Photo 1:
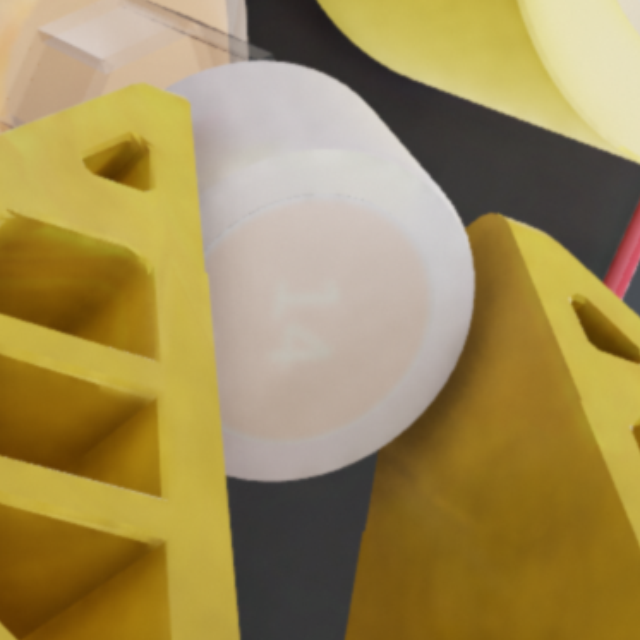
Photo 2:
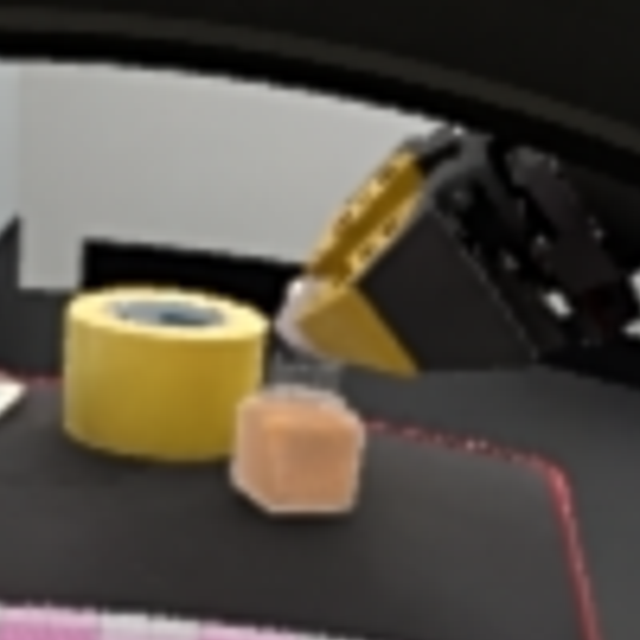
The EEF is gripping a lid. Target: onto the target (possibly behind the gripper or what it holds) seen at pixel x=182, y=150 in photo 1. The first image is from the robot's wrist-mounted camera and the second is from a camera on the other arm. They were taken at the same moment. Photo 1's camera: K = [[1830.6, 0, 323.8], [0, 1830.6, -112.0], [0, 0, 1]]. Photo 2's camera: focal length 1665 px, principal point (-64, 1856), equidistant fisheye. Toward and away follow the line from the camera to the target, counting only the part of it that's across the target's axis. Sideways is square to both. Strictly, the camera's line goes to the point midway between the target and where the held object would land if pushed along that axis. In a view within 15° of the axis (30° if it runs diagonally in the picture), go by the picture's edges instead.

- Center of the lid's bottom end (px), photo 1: (243, 216)
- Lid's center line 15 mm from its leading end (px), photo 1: (292, 300)
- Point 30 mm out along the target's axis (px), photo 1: (363, 247)
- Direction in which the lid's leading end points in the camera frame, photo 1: [-0.30, -0.26, 0.92]
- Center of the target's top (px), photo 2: (307, 360)
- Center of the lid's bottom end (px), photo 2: (319, 341)
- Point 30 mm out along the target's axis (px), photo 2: (316, 279)
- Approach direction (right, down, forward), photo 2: [0.02, 0.37, 0.93]
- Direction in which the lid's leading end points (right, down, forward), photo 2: [-0.18, 0.20, 0.96]
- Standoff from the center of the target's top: 6.5 mm
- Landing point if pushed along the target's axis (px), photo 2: (317, 358)
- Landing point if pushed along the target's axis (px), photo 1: (208, 197)

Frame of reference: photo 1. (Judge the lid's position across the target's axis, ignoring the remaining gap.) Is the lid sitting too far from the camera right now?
Yes

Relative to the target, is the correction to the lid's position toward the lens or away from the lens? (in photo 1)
Toward the lens

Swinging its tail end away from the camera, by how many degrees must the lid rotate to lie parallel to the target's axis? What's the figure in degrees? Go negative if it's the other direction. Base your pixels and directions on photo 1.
6

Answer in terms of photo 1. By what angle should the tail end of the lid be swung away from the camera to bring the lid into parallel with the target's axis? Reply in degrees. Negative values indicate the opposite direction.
6

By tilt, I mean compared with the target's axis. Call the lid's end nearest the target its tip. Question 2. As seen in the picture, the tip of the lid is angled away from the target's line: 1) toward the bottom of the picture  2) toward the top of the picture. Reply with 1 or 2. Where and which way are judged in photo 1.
2

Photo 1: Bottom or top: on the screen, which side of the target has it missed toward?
bottom

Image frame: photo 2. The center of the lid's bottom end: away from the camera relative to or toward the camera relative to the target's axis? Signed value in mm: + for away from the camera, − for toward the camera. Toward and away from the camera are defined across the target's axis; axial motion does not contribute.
4.2

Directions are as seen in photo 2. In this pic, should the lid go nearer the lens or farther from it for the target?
Nearer
